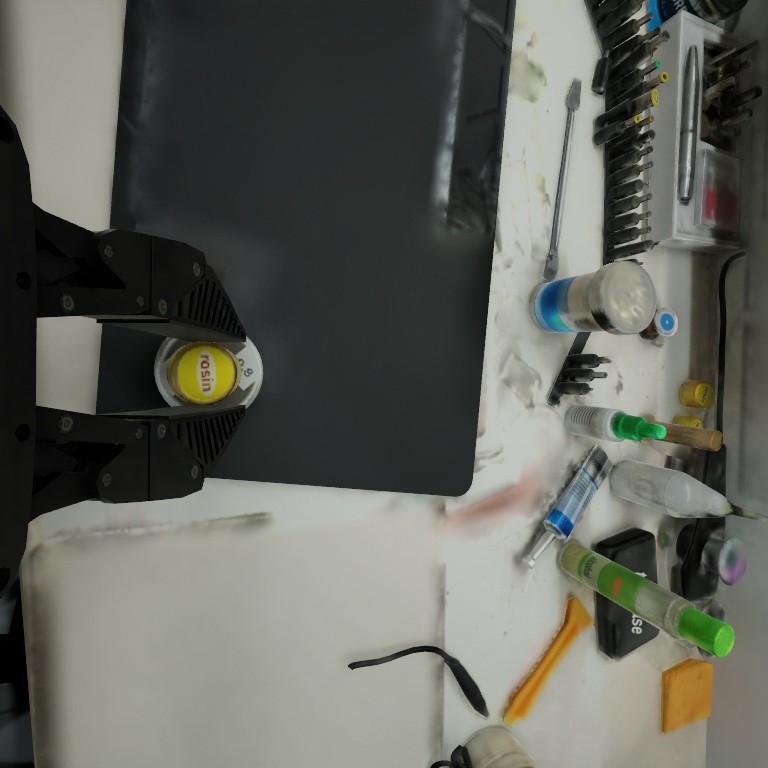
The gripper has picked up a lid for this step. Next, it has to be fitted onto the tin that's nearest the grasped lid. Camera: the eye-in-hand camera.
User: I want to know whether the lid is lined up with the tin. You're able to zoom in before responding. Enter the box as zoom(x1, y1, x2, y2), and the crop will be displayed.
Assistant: zoom(120, 280, 280, 440)
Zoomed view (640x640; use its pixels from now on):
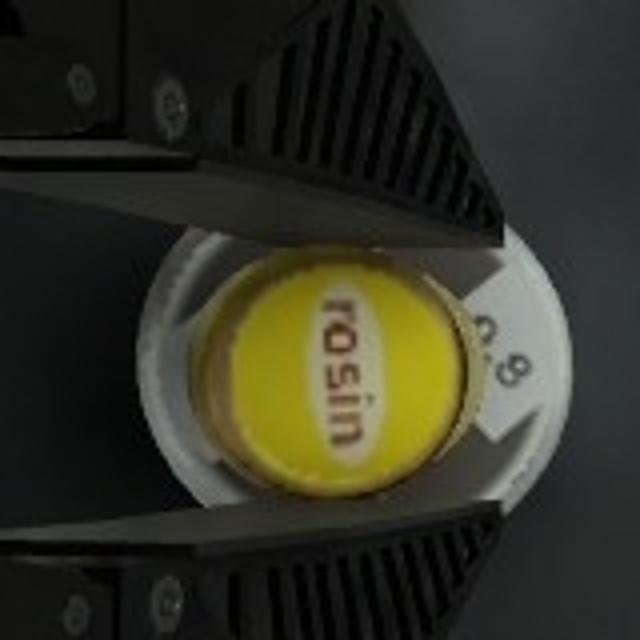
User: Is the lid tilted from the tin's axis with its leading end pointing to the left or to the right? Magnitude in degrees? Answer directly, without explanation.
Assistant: 17 degrees left
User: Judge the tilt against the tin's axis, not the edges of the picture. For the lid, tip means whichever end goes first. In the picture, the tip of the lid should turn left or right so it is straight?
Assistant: right
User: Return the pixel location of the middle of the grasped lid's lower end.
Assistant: (322, 373)
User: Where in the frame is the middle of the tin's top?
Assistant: (373, 370)
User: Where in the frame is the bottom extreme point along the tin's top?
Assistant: (375, 470)
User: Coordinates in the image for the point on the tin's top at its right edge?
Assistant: (478, 370)
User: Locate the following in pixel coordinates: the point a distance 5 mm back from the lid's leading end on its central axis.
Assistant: (336, 372)
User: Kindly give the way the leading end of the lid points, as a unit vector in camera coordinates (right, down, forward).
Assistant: [-0.64, -0.01, 0.77]
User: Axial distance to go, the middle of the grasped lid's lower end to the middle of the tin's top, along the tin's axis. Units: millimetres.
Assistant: Hard to tell from nearly end-on: about 18 to 44 mm. A look from the side would settle it.
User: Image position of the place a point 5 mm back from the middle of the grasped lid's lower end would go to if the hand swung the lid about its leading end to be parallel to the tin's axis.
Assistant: (322, 374)
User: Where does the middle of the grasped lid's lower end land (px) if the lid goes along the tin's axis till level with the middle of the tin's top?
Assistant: (324, 369)
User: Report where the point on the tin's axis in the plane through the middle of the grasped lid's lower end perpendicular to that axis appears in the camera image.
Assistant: (378, 374)
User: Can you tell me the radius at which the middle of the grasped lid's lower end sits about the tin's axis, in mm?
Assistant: 6.2
